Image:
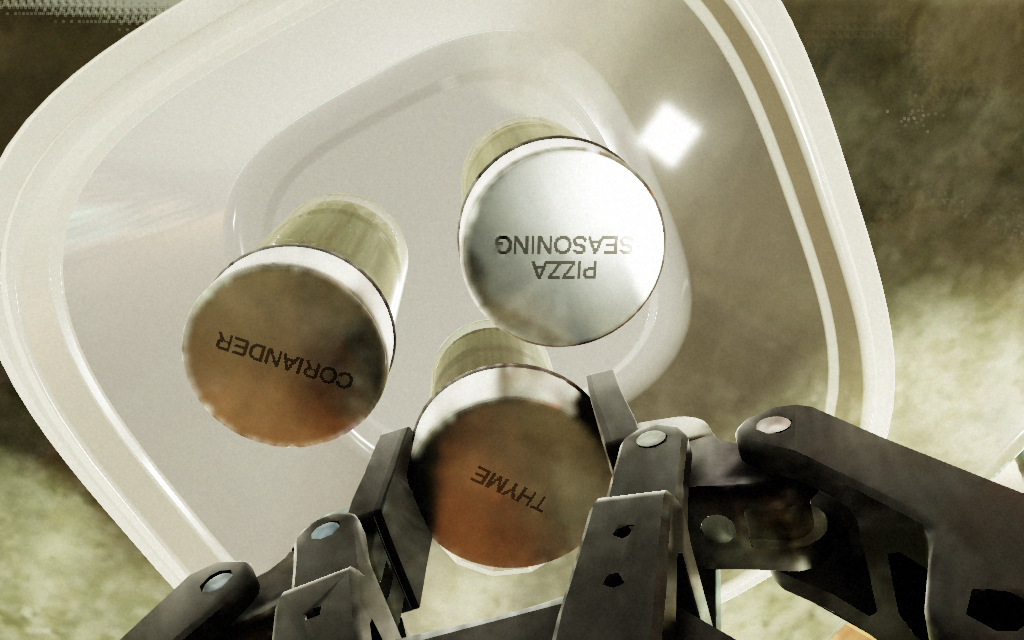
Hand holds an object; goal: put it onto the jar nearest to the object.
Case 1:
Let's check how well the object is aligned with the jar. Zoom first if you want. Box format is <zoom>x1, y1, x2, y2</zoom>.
<zoom>300, 90, 850, 640</zoom>
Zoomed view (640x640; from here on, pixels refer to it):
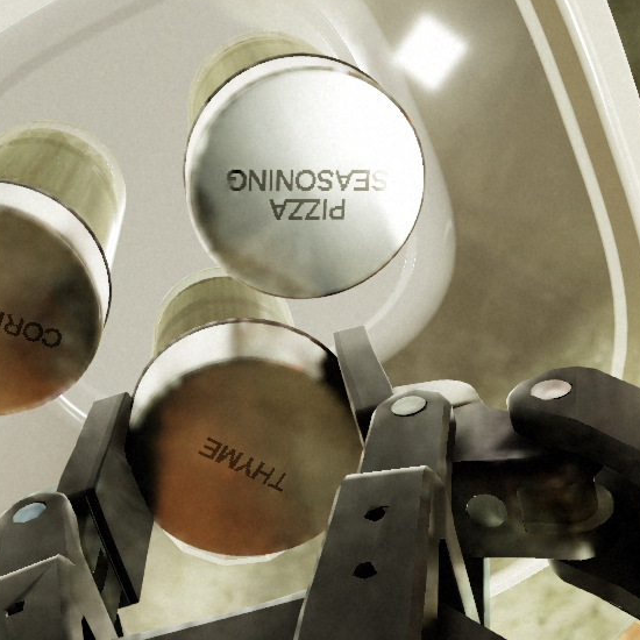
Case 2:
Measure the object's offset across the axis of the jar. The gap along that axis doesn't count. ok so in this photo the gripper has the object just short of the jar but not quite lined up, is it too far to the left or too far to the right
too far to the right
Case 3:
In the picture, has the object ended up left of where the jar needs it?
No
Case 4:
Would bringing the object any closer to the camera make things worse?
Yes
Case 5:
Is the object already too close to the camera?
Yes
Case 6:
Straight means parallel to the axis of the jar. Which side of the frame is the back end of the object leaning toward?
Left
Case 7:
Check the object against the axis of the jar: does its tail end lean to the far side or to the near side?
Far side
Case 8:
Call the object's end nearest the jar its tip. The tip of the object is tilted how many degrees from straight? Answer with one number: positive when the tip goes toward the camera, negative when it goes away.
+2°
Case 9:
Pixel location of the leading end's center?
[244, 419]
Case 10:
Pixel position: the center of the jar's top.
[239, 493]
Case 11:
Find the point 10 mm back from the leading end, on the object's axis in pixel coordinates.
[245, 450]
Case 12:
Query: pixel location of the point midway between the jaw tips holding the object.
[240, 405]
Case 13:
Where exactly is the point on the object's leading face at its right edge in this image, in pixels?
[359, 409]
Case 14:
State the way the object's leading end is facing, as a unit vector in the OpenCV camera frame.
[-0.01, -0.39, 0.92]
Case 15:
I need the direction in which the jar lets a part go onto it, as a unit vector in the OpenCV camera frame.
[-0.07, -0.35, 0.93]
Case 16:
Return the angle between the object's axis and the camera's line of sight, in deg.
33
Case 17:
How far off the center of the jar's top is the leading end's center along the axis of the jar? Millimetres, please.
5.3 mm
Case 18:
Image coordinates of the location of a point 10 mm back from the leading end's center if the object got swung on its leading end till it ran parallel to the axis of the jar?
[248, 447]
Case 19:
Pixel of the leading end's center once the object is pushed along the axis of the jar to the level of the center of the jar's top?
[242, 405]
